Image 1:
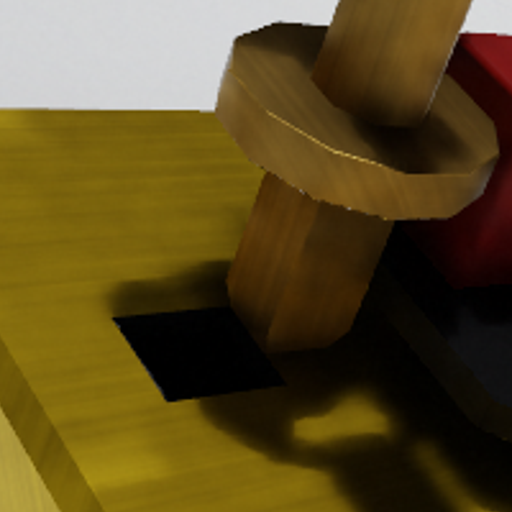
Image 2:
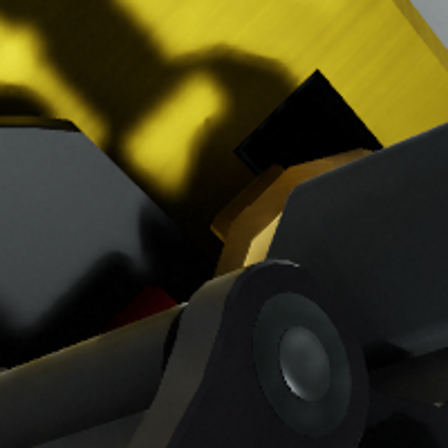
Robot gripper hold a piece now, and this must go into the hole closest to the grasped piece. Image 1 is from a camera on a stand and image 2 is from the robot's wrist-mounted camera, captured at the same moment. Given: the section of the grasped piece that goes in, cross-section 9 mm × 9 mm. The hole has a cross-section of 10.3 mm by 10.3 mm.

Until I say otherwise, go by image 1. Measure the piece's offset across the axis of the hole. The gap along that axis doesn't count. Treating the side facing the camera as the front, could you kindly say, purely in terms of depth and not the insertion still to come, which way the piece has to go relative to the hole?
Toward the front
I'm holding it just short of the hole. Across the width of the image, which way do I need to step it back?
To the left.
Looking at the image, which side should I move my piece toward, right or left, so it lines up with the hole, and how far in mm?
Left, 6.0 mm
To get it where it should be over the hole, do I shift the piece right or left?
left
